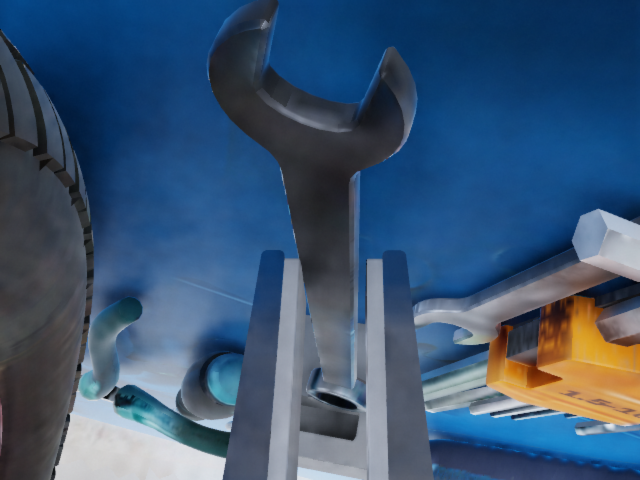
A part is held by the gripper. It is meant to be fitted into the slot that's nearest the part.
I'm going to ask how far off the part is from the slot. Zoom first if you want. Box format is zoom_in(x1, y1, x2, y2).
zoom_in(160, 230, 390, 460)
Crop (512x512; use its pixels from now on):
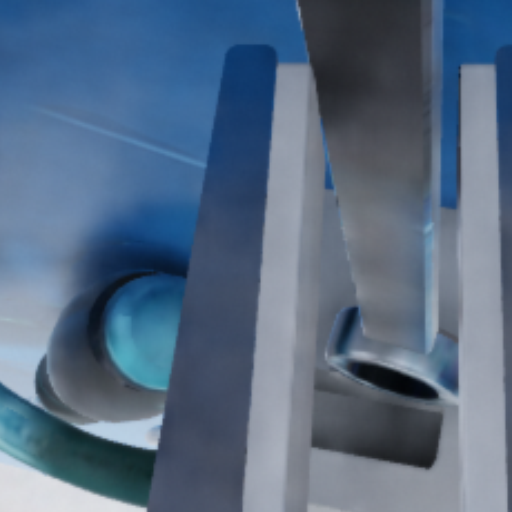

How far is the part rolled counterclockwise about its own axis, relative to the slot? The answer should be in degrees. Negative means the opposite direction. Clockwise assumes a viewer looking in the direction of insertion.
-6

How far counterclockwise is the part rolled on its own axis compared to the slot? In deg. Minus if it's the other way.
-6

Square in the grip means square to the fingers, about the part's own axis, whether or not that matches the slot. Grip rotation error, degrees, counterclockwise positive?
-16°

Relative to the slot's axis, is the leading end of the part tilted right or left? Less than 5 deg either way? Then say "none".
none

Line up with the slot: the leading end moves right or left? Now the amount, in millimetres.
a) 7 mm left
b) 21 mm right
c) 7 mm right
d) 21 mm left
a

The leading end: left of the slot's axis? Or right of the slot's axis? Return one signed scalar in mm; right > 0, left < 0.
7

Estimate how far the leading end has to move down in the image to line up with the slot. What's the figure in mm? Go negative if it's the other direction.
5

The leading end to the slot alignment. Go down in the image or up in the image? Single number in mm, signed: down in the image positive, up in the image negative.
5

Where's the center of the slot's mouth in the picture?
(358, 415)

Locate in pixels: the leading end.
(403, 374)

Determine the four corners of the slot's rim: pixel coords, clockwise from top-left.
(285, 362), (447, 391), (434, 470), (268, 439)

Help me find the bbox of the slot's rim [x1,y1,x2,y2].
[268, 362, 447, 470]

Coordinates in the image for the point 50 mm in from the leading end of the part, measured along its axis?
(390, 278)

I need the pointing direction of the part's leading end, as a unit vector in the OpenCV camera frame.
[0.06, 0.46, 0.89]

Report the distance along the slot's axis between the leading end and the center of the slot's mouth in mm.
Hard to tell when looking along the axis: roughly 0 to 12 mm. A look from the side would help.

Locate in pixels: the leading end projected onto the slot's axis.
(356, 409)

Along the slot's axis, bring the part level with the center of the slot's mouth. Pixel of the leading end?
(404, 381)

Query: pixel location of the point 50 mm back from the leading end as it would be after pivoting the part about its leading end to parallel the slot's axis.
(384, 280)
